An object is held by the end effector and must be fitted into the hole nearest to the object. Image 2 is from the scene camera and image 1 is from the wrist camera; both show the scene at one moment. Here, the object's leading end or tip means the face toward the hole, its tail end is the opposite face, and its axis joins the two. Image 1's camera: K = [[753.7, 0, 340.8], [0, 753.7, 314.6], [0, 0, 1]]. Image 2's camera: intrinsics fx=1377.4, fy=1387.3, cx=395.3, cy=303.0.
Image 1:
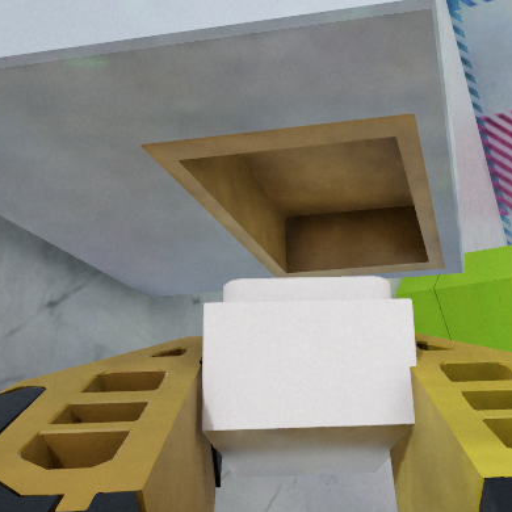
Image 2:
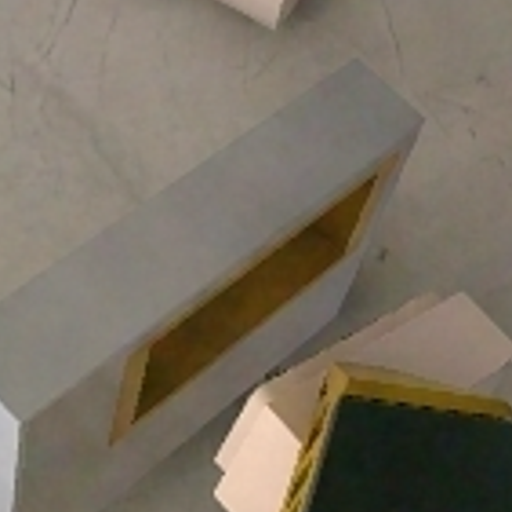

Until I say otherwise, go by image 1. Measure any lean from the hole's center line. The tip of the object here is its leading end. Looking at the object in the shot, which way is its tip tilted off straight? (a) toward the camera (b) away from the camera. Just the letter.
b

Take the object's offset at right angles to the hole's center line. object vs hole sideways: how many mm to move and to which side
4.9 mm, right

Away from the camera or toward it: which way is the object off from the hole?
away
